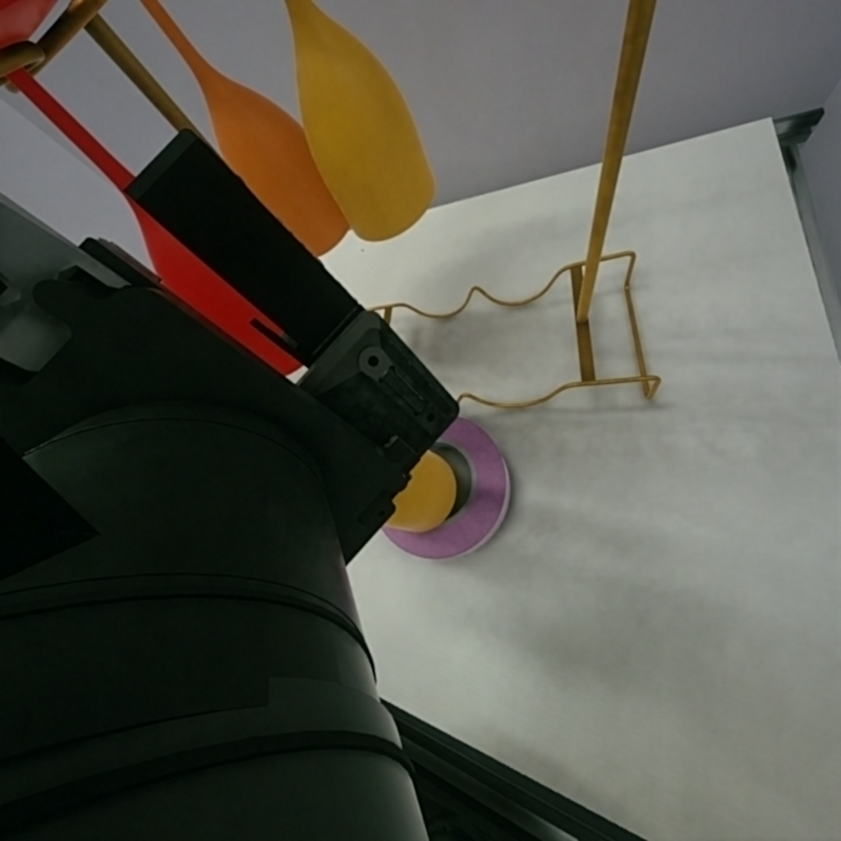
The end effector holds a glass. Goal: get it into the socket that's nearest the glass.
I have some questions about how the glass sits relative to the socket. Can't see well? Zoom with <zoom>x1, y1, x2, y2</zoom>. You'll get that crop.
<zoom>340, 390, 510, 560</zoom>
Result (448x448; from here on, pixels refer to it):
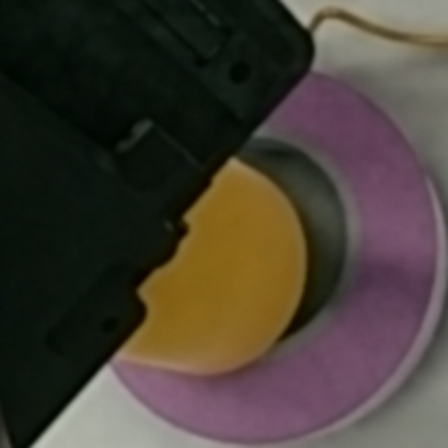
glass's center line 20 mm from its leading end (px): [185, 254]
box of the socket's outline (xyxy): [148, 136, 347, 347]
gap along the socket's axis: 1.9 mm
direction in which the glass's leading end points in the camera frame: [0.38, 0.36, 0.85]
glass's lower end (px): [205, 262]
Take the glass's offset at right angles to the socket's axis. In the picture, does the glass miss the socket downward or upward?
It misses downward in the picture.
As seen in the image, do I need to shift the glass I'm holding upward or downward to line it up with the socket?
upward
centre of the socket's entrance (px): [243, 237]
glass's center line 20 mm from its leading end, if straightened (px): [185, 254]
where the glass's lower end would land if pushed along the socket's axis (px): [207, 263]
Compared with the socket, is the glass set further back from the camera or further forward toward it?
Further back
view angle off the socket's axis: 22°
